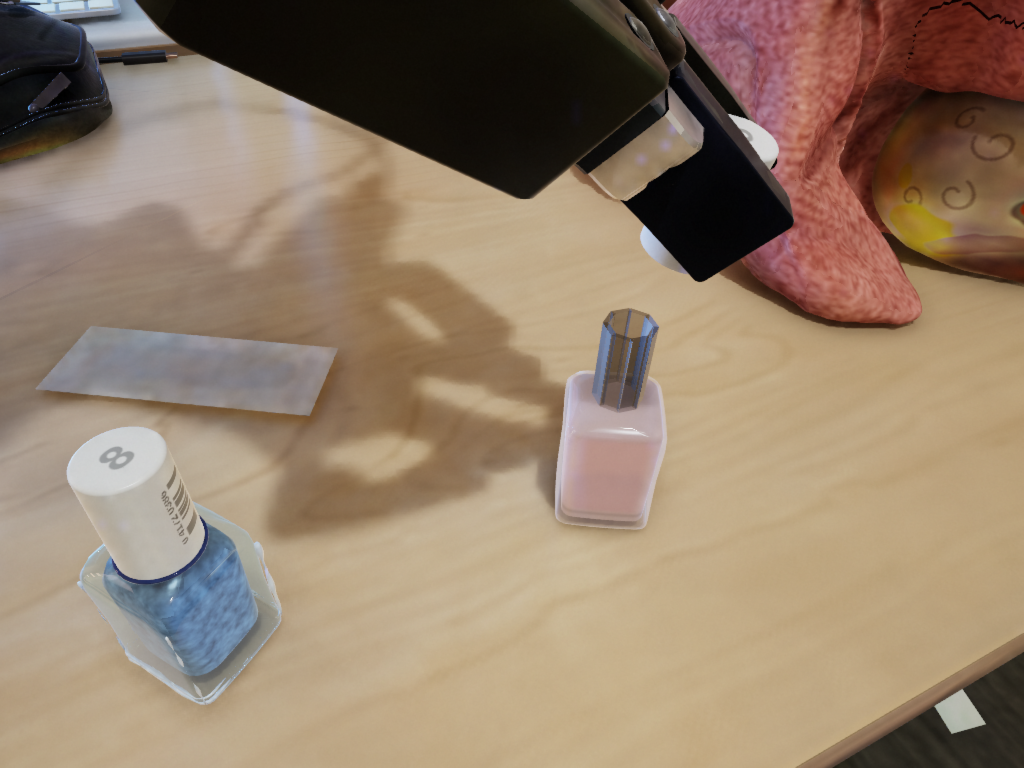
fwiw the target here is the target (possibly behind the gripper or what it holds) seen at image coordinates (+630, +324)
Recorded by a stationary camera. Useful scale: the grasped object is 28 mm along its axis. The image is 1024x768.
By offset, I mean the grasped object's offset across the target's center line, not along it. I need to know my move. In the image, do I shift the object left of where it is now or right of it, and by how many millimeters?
Left of it, 7.3 mm
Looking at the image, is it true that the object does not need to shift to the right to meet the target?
Yes
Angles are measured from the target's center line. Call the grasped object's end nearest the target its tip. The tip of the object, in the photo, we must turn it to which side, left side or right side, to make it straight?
right
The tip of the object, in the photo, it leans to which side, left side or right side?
left
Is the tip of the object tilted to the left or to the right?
The tip is tilted to the left.
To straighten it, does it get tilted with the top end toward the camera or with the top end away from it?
Top away
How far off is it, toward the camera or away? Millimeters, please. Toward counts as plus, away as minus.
+2.5 mm
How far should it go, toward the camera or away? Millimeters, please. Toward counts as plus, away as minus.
-2.5 mm
